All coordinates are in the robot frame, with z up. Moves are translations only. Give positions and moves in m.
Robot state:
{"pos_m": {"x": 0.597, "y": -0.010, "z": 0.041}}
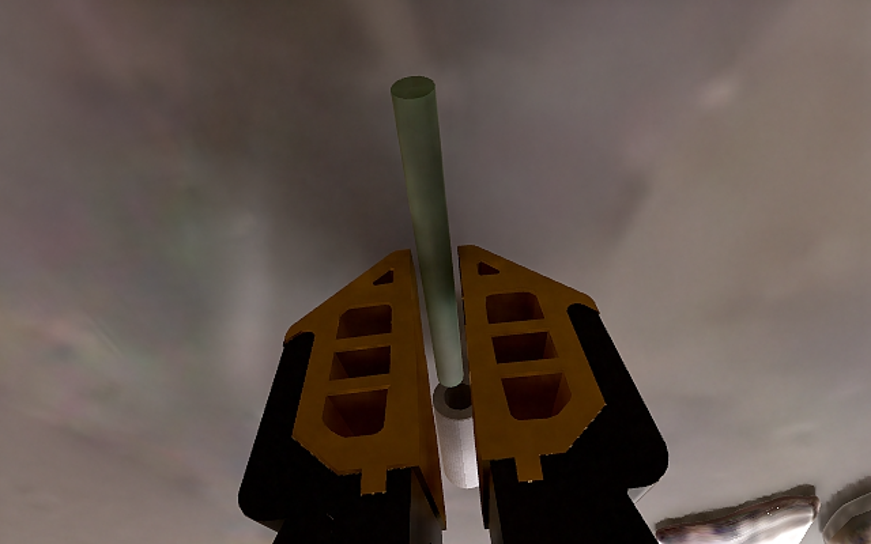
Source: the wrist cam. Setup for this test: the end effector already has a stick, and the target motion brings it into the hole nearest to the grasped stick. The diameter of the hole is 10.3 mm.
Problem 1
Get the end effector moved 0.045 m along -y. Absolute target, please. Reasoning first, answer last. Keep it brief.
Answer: Now at {"x": 0.597, "y": -0.010, "z": 0.041}
Move by {"x": 0.000, "y": -0.045, "z": 0.000}
x: 0.597 + 0.000 = 0.597
y: -0.010 - 0.045 = -0.055
z: 0.041 + 0.000 = 0.041
=> {"x": 0.597, "y": -0.055, "z": 0.041}
